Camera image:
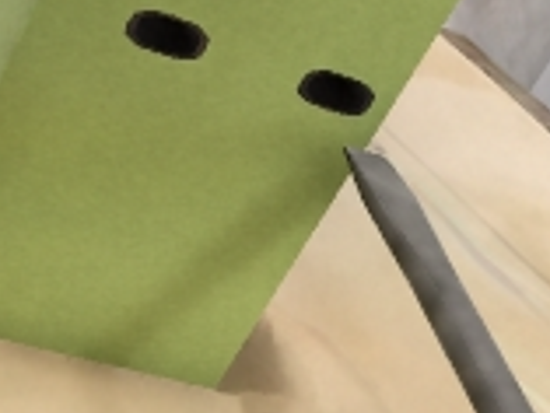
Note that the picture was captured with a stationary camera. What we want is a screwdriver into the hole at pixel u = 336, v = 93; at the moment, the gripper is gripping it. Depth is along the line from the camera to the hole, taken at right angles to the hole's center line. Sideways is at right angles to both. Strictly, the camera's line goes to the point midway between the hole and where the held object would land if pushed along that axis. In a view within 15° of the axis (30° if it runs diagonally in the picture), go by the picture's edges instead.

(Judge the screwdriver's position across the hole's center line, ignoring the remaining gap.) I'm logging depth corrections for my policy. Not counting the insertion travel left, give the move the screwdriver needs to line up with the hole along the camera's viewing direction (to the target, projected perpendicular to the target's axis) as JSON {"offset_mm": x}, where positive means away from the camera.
{"offset_mm": -9.9}

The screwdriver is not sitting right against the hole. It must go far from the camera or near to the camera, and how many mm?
Near to the camera, by 9.9 mm.

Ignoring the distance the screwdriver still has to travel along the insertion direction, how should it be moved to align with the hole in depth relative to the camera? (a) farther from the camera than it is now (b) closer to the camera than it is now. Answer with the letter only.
b

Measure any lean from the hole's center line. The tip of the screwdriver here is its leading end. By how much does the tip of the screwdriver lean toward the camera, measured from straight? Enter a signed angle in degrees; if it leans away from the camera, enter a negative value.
4°

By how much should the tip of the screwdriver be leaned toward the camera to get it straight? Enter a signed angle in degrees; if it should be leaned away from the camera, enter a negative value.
-4°

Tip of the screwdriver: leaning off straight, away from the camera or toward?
Toward
